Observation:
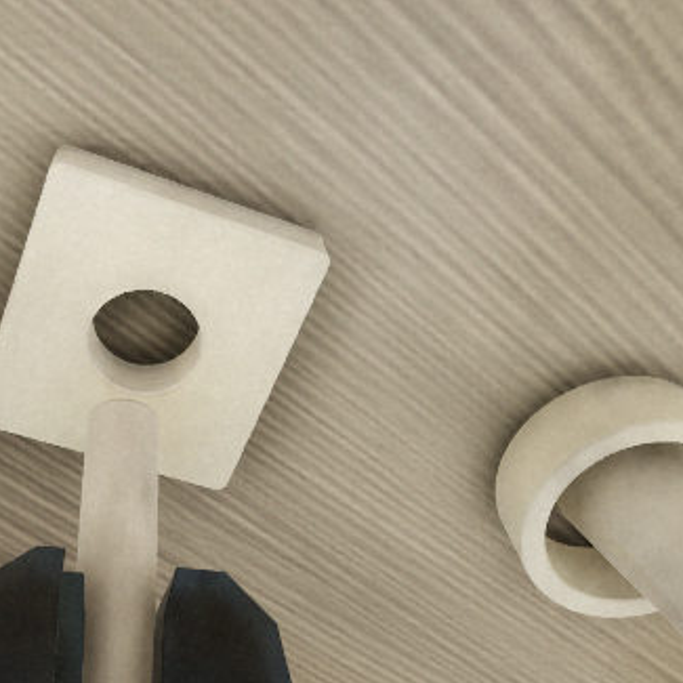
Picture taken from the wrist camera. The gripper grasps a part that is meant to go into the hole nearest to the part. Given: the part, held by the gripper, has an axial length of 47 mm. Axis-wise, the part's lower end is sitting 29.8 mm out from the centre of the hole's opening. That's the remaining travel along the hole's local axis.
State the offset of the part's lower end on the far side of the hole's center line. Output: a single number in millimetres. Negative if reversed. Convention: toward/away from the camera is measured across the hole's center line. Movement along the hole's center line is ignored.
-4
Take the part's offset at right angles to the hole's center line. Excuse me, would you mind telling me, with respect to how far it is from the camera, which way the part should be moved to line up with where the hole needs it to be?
Farther from the camera
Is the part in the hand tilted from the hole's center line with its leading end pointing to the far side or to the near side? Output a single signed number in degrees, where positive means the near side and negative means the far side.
24
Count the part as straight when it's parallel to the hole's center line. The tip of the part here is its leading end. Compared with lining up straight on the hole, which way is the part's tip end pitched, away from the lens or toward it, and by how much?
Toward the lens, 24°
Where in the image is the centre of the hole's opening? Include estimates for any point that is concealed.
(144, 344)
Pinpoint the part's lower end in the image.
(123, 417)
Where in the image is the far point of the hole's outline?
(140, 394)
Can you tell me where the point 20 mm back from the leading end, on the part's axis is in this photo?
(116, 560)
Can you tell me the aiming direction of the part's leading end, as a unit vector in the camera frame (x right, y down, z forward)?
[-0.02, -0.80, 0.60]
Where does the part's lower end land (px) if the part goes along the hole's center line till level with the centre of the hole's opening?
(132, 318)
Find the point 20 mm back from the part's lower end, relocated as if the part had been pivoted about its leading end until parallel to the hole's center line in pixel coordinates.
(115, 510)
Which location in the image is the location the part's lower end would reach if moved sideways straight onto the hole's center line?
(138, 446)
